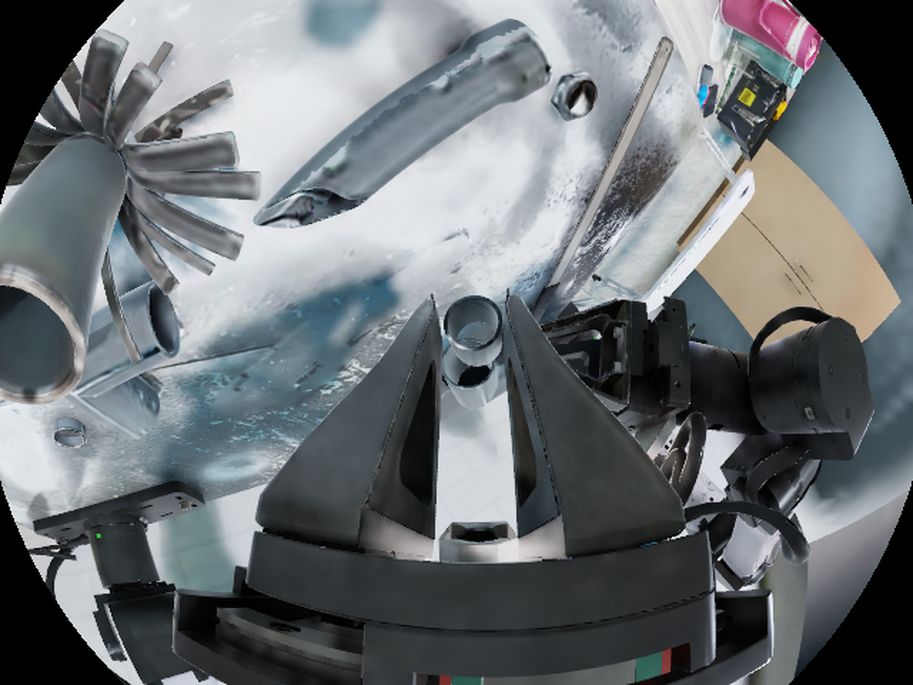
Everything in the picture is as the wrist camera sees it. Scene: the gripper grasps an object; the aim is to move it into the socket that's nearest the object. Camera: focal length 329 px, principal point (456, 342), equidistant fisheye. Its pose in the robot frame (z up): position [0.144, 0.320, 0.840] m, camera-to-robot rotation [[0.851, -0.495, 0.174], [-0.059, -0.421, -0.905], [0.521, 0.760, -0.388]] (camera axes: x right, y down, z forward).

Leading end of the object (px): (477, 342)
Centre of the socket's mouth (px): (467, 362)
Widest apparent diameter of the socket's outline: 48 px
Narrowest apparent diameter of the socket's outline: 45 px
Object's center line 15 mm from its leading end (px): (474, 330)
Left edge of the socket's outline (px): (444, 368)
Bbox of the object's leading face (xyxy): [453, 319, 502, 366]
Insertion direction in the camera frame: [0.13, 0.39, 0.91]
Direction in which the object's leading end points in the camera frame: [0.13, 0.27, 0.95]
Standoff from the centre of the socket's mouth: 37.6 mm
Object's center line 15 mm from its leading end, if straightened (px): (474, 325)
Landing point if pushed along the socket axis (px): (483, 372)

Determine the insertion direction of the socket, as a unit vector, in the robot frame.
[0.08, -1.00, 0.01]

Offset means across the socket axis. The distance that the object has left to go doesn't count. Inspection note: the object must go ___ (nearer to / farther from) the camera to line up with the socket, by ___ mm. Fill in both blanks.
Farther from, 6.7 mm

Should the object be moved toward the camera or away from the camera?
away from the camera

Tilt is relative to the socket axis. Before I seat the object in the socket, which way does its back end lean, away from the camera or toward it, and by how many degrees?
Toward the camera, by 7 degrees.

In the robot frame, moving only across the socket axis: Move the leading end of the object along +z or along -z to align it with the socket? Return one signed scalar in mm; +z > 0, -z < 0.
-8.4

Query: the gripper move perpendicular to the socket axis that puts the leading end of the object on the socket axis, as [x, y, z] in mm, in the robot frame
[-3.7, -0.4, -8.4]
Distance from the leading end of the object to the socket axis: 9.2 mm
